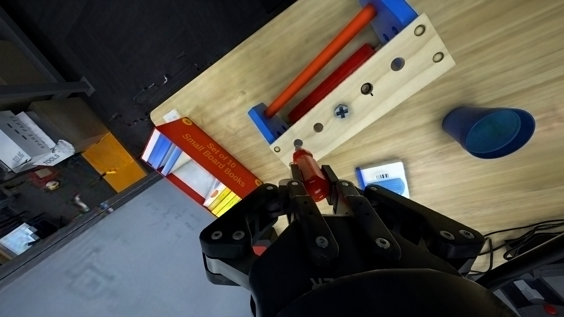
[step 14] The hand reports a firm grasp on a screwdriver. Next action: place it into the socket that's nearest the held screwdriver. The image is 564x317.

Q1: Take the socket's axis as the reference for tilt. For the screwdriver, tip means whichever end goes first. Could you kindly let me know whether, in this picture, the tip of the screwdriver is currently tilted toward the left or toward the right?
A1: The tip is tilted toward the left.

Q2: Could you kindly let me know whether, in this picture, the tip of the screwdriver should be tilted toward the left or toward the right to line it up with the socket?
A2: The tip should be tilted toward the right.

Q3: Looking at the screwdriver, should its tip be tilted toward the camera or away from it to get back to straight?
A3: toward

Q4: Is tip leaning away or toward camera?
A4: away

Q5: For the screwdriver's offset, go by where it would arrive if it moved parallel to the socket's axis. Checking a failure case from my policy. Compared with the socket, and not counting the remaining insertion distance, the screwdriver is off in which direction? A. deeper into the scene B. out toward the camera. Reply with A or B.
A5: B

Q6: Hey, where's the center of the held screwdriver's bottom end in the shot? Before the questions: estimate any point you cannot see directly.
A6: (297, 146)

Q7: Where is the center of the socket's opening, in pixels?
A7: (298, 143)

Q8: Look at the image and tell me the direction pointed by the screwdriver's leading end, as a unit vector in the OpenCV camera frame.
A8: [-0.03, -0.34, 0.94]

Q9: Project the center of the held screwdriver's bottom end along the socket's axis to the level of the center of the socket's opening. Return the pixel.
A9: (298, 142)
